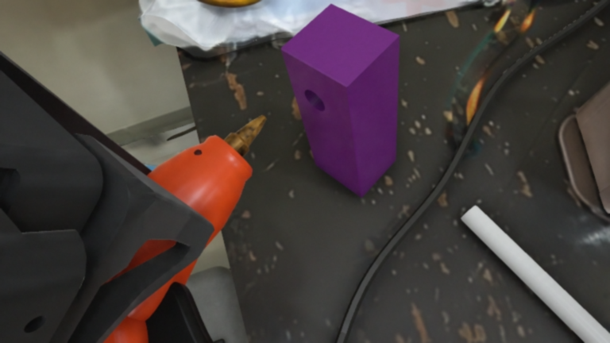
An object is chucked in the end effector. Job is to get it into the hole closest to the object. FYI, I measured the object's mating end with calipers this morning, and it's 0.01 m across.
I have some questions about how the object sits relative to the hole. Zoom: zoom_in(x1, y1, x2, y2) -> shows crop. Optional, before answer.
zoom_in(190, 30, 390, 230)
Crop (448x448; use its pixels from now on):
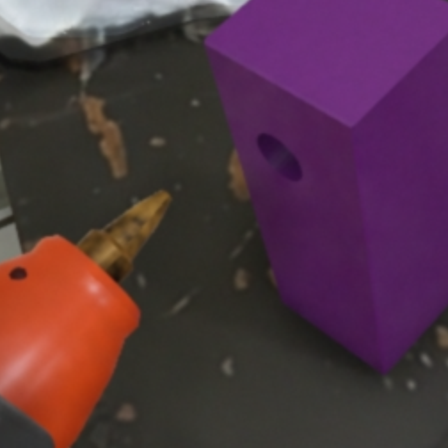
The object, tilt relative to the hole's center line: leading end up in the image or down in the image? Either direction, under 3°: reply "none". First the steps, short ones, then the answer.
Leading end at [167, 194]
30 mm back along its center line: [47, 315]
If it were straight, that would be at [43, 310]
The difference has a component of 6.6 px down in the image
At about 5.93 px/mm, that's 6.6 / 5.93 = 1.1 mm
Its back end leans asin(1.1 / 30) = 2° that way, so its leading end points up in the image
So: none
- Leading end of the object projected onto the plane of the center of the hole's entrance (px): [245, 121]
